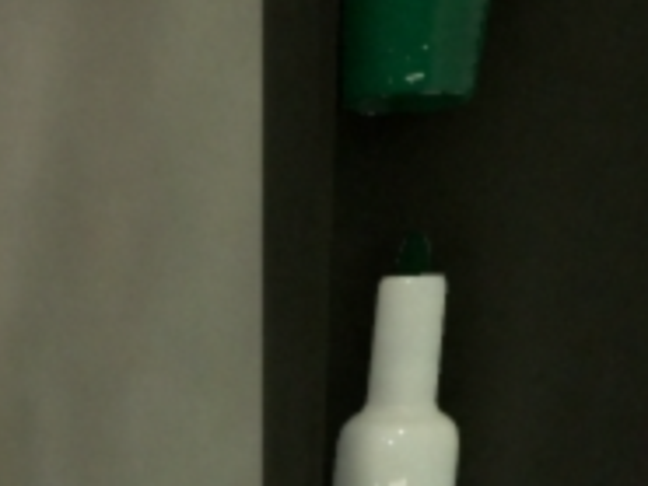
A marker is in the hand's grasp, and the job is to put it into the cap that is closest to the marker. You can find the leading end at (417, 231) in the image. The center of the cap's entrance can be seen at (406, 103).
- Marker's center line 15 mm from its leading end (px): (404, 360)
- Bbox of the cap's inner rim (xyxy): [350, 92, 464, 112]
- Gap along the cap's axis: 13 mm
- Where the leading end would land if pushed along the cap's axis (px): (429, 105)

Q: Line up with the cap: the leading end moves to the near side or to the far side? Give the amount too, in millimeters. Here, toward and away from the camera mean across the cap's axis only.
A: Hard to tell from this view: probably between 6 mm to the near side and 5 mm to the far side. A closer look or another angle would help.
